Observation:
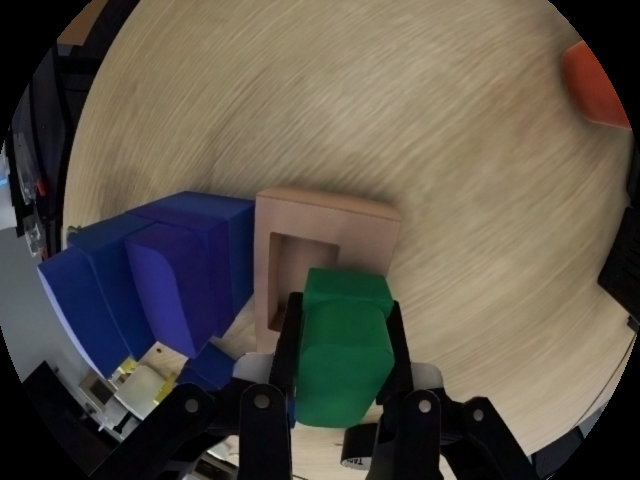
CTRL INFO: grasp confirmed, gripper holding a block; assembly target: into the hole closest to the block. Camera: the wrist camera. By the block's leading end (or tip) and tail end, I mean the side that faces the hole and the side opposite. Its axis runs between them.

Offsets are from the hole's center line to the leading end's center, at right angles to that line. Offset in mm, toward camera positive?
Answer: -1.9 mm
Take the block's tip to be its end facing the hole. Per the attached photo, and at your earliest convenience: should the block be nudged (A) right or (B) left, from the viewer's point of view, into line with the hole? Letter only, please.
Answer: B
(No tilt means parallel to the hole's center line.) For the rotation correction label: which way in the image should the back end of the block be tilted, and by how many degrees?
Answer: Left, 7°
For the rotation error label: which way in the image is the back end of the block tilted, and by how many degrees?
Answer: Right, 7°
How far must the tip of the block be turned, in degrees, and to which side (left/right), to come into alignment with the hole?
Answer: 7 degrees, right
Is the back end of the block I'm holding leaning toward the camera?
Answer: Yes.
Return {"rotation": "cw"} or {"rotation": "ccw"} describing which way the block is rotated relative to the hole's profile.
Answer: {"rotation": "ccw"}
